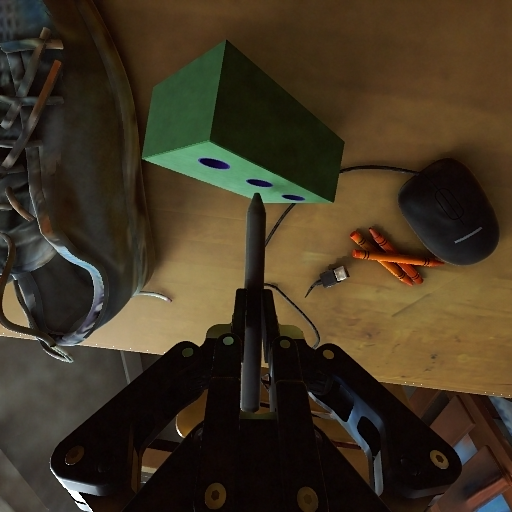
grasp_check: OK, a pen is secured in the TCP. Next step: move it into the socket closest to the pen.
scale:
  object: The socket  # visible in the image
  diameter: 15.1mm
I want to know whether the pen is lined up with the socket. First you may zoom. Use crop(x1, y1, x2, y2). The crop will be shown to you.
crop(210, 150, 310, 250)
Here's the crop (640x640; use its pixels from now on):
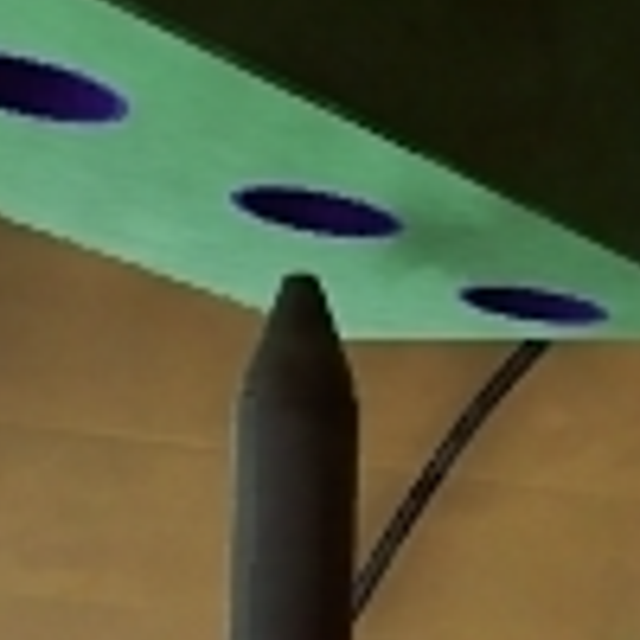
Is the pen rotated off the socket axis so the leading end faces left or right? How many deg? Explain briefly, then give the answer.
Leading end at (301, 271)
20 mm back along its center line: (294, 480)
If it were straight, that would be at (266, 477)
The difference has a component of 28.6 px right
At about 10.43 px/mm, that's 28.6 / 10.43 = 2.7 mm
Its tail end leans asin(2.7 / 20) = 8° that way, so its leading end points left
Answer: left, 8°
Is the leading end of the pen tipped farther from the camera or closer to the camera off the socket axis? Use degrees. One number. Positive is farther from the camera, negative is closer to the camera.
1
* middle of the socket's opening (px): (317, 213)
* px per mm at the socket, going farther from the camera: 2.5
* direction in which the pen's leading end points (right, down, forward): [0.03, -1.00, -0.01]
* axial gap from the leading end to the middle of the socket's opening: 5.6 mm
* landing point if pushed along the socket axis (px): (311, 213)
